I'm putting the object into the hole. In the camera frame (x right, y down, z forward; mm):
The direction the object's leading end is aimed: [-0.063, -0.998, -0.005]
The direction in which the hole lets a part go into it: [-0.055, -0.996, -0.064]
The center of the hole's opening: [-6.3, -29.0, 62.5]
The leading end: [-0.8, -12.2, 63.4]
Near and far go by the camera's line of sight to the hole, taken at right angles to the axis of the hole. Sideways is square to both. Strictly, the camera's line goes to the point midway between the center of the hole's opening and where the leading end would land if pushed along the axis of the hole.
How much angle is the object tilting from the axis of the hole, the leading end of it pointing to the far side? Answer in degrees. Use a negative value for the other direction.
3
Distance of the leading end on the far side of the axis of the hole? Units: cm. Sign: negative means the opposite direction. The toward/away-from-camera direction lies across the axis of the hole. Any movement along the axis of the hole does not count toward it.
-0.04
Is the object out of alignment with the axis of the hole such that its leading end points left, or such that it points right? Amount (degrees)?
0°
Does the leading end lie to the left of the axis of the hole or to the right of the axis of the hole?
Right
